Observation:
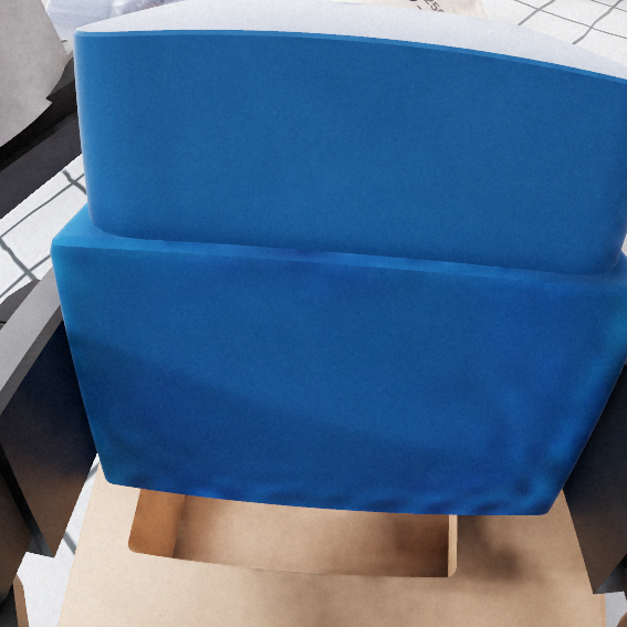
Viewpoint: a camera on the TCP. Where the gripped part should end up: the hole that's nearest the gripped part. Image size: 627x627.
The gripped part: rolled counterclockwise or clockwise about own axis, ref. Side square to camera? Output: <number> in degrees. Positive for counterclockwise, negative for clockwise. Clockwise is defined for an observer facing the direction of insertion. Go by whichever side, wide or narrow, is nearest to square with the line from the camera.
3
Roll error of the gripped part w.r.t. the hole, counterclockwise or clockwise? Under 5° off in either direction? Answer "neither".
neither
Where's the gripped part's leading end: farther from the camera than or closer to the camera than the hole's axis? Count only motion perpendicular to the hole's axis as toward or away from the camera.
closer
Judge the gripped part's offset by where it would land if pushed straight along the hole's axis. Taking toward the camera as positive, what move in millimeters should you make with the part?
-4 mm
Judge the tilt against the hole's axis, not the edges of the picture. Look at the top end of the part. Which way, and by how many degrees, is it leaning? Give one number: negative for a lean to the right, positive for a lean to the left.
-16°
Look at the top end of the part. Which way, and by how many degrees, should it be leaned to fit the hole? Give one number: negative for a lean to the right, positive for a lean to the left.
+16°
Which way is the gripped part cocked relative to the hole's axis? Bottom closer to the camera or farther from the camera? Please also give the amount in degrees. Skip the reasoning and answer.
15° closer
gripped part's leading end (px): (335,361)
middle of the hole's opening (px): (299,419)
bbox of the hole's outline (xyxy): [126, 297, 456, 577]
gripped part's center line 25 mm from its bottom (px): (349,231)
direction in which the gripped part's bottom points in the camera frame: [-0.05, 0.83, 0.56]
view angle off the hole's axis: 29°
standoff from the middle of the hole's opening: 23 mm
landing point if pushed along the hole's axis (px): (348,421)
